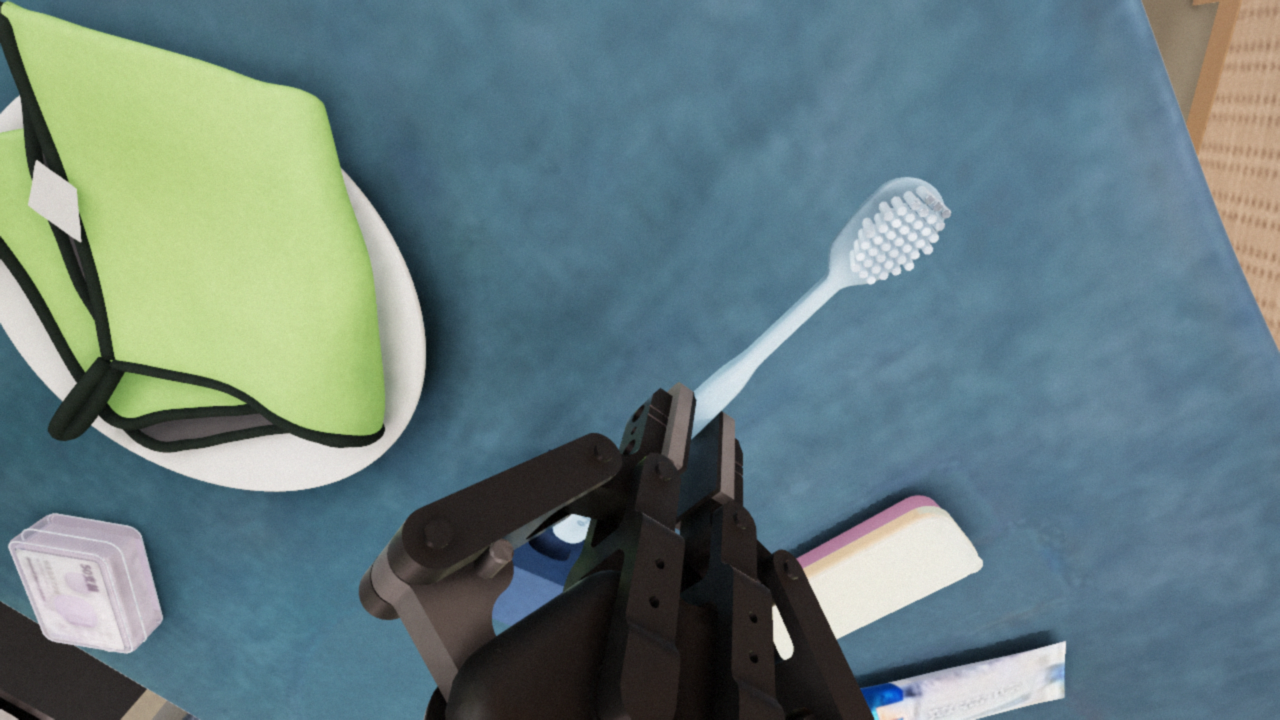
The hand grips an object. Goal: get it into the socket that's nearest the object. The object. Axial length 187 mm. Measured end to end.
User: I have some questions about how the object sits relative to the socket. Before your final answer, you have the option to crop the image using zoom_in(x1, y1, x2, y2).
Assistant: zoom_in(460, 480, 620, 640)
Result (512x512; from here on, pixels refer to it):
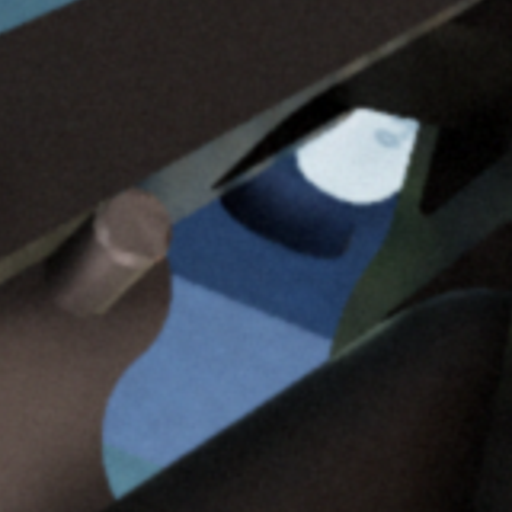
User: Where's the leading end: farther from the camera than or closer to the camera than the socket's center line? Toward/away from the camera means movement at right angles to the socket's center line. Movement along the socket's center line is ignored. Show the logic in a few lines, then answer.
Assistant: Leading end at [321, 181], socket at [287, 210]
Gap along the axis ≈ 13.8 mm
Pushed straight in, it lands at [283, 251]
Its miss has a component of 38.0 px closer to the camera
Scale that way ≈ 5.48 px/mm
Offset = 38.0 / 5.48 = 6.9 mm
Answer: Closer
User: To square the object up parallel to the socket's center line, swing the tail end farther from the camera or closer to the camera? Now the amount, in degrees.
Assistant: Farther, 10°
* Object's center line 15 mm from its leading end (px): [380, 129]
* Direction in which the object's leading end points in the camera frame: [-0.58, 0.61, 0.54]
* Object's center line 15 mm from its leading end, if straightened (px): [364, 101]
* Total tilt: 17°
